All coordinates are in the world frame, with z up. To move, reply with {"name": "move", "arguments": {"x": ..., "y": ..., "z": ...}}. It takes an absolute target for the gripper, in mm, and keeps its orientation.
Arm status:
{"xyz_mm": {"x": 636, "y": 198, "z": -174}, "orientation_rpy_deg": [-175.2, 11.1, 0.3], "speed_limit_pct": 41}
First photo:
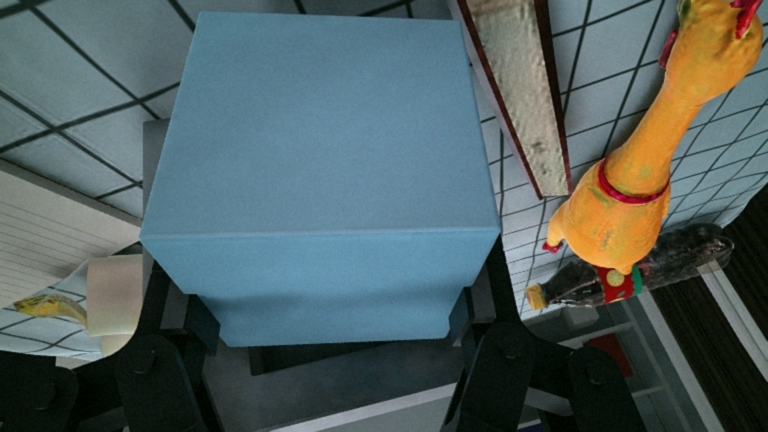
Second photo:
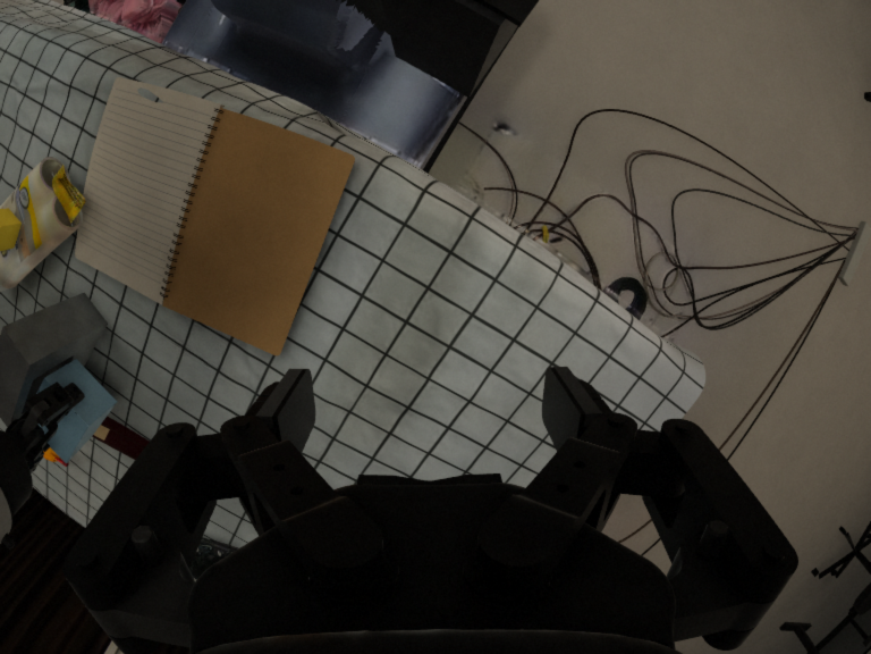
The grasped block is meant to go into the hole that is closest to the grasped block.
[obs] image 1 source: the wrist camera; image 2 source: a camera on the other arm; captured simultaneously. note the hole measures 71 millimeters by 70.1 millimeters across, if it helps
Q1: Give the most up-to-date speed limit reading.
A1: 41%

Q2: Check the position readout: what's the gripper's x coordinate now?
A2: 636
